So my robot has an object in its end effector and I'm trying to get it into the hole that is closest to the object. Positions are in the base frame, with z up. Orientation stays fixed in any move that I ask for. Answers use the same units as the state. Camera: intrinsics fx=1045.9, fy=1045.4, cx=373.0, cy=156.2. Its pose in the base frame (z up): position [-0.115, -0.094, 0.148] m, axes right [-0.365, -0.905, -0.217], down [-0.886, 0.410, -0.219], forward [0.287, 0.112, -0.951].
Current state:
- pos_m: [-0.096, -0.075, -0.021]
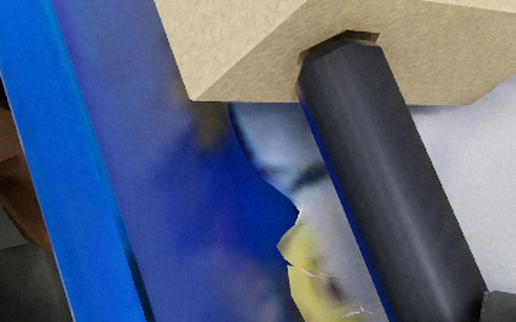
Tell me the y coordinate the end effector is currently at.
-0.075 m
